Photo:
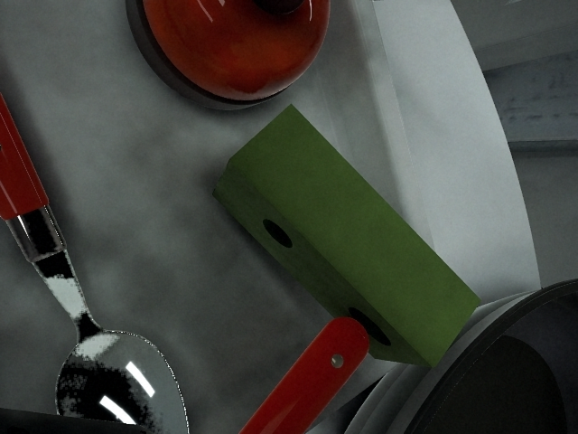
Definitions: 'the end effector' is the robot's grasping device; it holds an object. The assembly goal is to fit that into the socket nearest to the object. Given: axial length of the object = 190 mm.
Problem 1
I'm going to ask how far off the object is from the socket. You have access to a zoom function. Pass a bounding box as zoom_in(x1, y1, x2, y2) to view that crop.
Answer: zoom_in(230, 234, 430, 434)
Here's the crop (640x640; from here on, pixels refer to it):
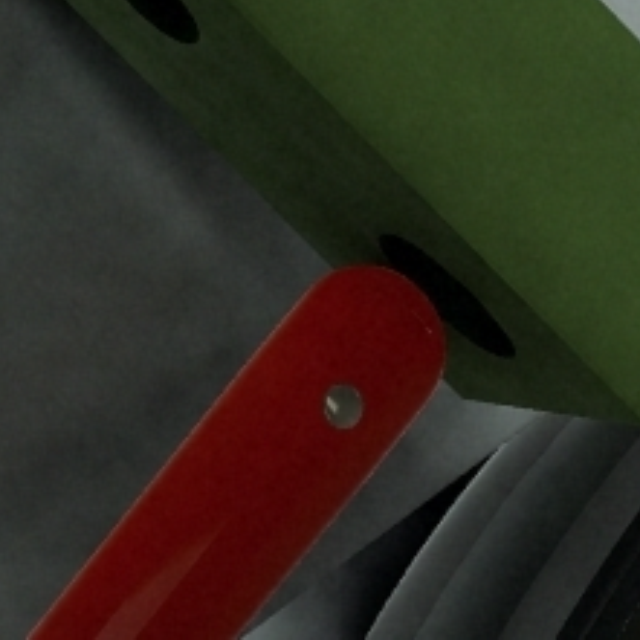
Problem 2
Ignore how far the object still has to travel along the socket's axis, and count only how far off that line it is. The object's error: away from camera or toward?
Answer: Away from the camera.
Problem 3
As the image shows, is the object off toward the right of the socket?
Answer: No
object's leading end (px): (414, 288)
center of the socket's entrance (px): (445, 296)
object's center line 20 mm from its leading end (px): (301, 426)
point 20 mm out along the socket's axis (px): (331, 440)
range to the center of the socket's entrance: 17.0 cm
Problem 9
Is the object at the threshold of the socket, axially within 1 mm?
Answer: yes
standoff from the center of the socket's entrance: 0.4 mm
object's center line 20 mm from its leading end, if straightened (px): (302, 428)
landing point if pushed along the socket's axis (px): (416, 285)
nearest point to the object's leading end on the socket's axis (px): (443, 298)
